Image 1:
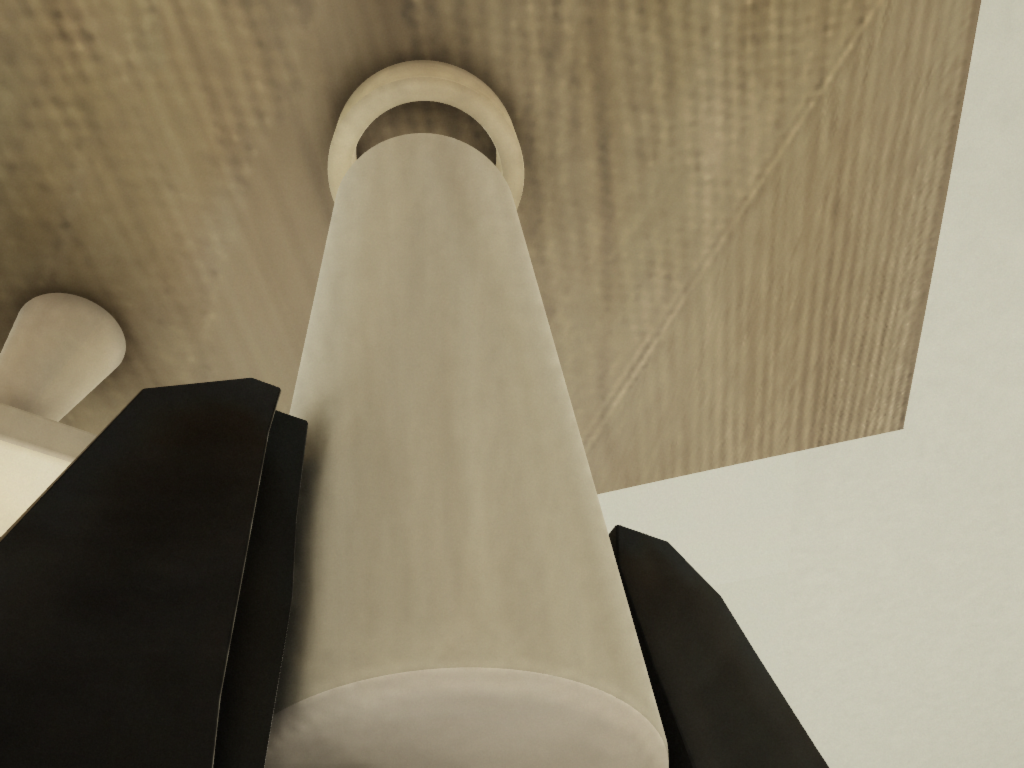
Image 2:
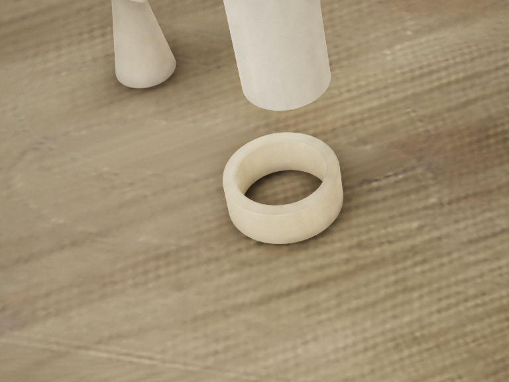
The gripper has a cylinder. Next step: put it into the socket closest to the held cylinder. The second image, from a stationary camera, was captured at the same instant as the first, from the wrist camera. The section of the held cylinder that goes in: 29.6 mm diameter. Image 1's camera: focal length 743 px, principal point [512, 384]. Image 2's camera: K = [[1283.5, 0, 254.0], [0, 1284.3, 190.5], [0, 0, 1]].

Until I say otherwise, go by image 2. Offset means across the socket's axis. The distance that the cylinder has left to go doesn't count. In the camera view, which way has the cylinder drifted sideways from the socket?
To the right
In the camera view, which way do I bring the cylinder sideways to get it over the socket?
To the left
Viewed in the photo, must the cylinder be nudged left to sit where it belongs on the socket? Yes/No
Yes
